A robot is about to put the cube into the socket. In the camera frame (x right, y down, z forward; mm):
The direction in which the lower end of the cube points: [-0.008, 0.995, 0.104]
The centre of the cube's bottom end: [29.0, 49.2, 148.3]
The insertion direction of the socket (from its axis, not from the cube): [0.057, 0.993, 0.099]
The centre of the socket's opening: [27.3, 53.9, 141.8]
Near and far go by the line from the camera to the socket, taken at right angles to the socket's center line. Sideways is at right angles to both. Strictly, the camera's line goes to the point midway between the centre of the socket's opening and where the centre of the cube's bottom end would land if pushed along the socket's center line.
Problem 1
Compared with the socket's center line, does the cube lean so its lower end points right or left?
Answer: Left
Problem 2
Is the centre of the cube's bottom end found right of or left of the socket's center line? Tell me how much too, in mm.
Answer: 0.7 mm right
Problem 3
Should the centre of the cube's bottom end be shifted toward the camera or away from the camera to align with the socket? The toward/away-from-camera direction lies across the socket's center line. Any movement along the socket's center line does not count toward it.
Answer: Toward
